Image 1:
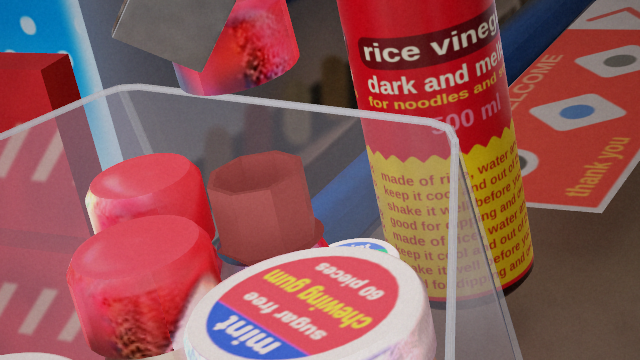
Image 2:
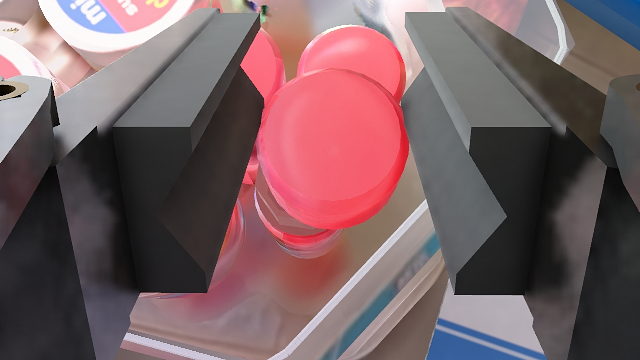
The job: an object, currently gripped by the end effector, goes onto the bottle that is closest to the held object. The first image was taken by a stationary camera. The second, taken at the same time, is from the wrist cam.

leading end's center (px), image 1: (239, 70)
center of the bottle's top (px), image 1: (254, 172)
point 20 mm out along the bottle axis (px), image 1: (235, 94)
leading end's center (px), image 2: (332, 162)
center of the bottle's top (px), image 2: (301, 175)
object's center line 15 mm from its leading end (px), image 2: (332, 141)
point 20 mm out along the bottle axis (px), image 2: (298, 156)
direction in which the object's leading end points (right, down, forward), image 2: [0.02, 0.24, 0.97]
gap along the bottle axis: 23 mm
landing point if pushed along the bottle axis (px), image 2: (330, 183)
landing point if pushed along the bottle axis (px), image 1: (260, 158)

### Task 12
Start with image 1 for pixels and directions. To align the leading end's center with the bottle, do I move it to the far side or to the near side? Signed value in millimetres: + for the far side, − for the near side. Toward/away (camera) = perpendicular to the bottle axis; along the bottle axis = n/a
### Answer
-7

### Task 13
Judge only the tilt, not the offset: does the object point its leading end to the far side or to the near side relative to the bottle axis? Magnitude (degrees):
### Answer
1° to the far side

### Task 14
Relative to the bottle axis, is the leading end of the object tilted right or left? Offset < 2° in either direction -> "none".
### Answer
right
